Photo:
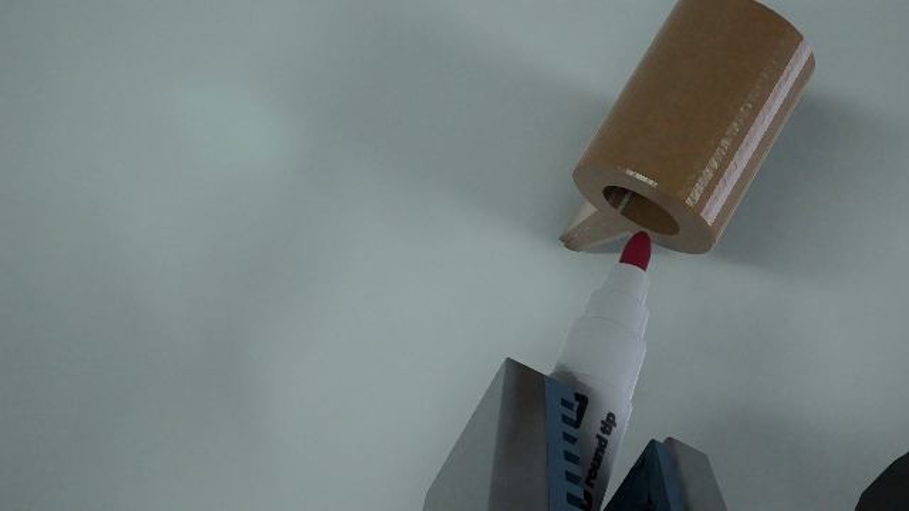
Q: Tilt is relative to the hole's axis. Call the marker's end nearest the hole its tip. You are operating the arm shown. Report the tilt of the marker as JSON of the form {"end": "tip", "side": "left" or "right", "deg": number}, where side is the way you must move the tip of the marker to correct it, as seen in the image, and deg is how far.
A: {"end": "tip", "side": "right", "deg": 10}

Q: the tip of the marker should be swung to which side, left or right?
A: right

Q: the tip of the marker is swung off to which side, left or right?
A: left

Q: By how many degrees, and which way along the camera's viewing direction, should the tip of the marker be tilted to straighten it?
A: 14° toward the camera

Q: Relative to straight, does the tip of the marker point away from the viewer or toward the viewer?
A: away

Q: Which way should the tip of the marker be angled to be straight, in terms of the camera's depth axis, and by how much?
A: Toward the camera, 14°

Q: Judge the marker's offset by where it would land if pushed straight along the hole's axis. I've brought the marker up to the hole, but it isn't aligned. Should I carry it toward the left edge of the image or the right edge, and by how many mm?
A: The left edge, 2.1 mm
